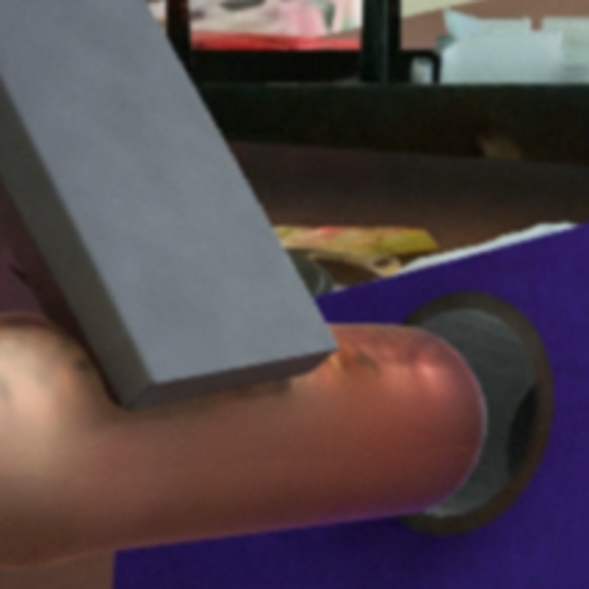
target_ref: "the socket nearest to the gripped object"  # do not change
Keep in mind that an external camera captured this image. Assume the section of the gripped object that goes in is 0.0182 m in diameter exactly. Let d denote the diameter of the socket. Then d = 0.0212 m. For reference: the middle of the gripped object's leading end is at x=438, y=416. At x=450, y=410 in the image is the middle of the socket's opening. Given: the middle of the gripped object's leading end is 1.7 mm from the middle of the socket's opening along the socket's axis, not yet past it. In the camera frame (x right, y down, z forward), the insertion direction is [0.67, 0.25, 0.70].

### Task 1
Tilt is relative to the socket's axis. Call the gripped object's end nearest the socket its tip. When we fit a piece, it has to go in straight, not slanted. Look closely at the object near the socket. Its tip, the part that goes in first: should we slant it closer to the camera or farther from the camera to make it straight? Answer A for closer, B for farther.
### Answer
A
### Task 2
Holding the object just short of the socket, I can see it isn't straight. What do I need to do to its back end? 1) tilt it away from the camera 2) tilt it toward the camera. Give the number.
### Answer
1
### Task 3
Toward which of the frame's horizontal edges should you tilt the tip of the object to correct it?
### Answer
Toward the bottom edge
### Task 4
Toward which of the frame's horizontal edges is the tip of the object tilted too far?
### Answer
Toward the top edge
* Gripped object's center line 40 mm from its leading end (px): x=133, y=439
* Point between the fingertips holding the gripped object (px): x=139, y=454
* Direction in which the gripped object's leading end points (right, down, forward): [0.64, 0.04, 0.77]
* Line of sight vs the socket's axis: 40°
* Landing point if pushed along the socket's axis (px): x=449, y=419
